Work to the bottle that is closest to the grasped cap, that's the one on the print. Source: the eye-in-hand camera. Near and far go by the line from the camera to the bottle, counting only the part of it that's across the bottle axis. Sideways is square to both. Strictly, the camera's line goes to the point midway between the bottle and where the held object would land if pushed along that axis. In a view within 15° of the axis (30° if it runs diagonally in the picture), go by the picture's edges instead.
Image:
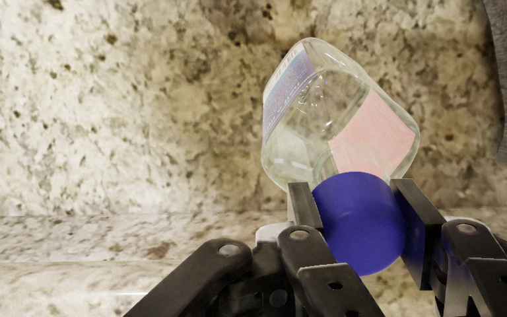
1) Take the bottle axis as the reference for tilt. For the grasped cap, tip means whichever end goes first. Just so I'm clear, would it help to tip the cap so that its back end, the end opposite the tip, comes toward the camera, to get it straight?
Yes
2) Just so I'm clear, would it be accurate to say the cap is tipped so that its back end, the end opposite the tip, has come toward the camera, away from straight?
No
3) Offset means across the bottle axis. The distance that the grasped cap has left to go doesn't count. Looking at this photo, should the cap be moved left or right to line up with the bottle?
It should be moved right.
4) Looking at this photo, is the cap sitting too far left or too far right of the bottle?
It's sitting too far left.
